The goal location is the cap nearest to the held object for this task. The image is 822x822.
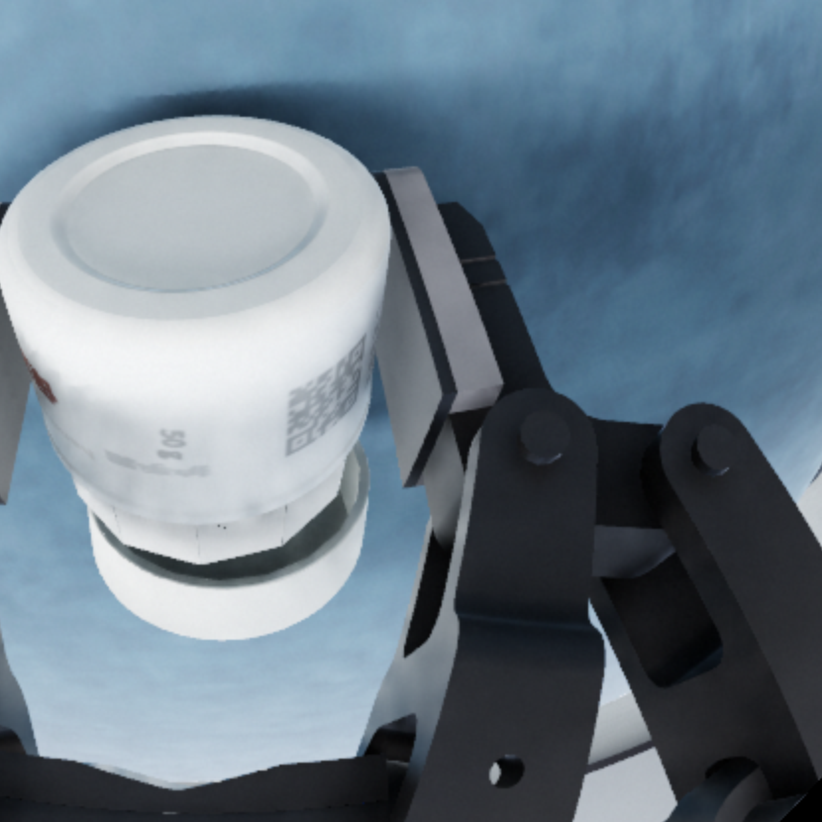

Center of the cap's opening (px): (227, 472)
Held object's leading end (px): (210, 440)
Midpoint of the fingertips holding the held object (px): (197, 255)
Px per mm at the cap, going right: 5.5
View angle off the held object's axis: 36 deg
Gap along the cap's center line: 12.9 mm
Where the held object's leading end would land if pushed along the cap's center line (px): (211, 488)
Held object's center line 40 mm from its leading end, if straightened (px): (199, 233)
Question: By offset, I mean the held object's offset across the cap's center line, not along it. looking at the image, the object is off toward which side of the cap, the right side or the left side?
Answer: the left side
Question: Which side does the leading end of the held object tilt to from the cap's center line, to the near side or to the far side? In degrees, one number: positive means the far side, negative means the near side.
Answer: 8
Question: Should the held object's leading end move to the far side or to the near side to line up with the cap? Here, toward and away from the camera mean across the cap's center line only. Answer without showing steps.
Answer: Far side
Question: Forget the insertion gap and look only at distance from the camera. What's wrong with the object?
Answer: Too close to the camera.
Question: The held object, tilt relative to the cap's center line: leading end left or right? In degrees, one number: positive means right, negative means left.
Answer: 1
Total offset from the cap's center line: 4.9 mm
